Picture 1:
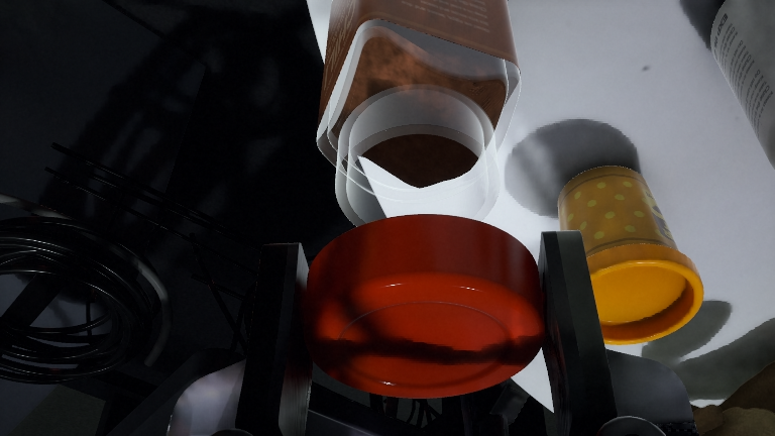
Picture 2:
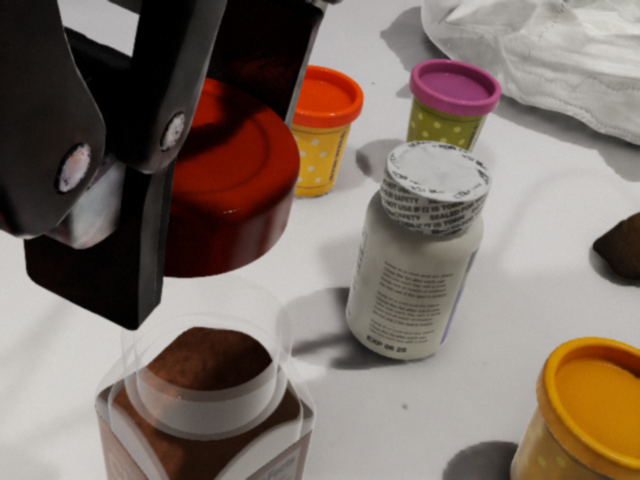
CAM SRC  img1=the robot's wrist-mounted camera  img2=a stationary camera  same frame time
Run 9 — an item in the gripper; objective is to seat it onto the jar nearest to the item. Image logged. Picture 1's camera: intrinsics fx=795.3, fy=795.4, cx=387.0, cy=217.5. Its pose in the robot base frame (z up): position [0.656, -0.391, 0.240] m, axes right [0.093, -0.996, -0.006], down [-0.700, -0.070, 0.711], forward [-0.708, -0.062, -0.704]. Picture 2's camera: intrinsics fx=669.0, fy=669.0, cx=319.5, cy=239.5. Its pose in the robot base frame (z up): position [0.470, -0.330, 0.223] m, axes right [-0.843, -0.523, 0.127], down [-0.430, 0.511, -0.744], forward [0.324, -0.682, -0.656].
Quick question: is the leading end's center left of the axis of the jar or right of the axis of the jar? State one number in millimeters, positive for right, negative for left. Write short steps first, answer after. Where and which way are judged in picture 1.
Leading end at [422, 284], jar at [417, 189]
Gap along the axis ≈ 35.1 mm
Pushed straight on, it lands at [418, 163]
Its miss has a component of 1.7 px right
Scale that way ≈ 4.41 px/mm
Offset = 1.7 / 4.41 = 0.4 mm
Final answer: 0.4
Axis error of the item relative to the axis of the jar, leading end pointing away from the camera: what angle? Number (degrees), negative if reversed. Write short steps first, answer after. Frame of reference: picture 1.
If it were straight, the item would be seen about 50° from end-on
It's seen about 57° from end-on
Its rear end leans 57 - 50 = 7° farther from the camera, so its leading end points closer to the camera
Final answer: -7
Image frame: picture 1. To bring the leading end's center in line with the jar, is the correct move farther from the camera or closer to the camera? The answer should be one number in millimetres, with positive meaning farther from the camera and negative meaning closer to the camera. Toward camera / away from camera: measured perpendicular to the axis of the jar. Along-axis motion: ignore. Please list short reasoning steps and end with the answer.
Picture 1: leading end at [422, 284], jar at [417, 189]
Picture 2: leading end at [176, 193], jar at [208, 329]
Let g be the gap along the axis, d the offset away from picture 1's camera, and s the offset to the right in picture 1
s ≈ 0.4 mm
In picture 1 it looks 18.2 mm out along the axis: 0.69 g + 0.73 d = 18.2
In picture 2 it looks 26.1 mm out along the axis: 0.65 g - 0.37 d + 0.66 s = 26.1
Solving: g = 35.1 mm, d = -8.2 mm
Final answer: 8.2
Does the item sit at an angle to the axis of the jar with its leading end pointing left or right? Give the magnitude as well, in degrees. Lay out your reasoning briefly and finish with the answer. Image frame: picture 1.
Leading end at [422, 284]
10 mm back along its center line: [423, 329]
If it were straight, that would be at [423, 326]
The difference has a component of 0.1 px right
At about 5.44 px/mm, that's 0.1 / 5.44 = 0.0 mm
Its rear end leans asin(0.0 / 10) = 0° that way
Final answer: 0°
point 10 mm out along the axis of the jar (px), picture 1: [418, 220]
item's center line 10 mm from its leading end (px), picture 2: [181, 152]
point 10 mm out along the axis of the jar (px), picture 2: [209, 298]
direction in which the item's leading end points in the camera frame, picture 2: [-0.23, 0.70, 0.68]
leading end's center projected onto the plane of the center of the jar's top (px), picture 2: [178, 314]
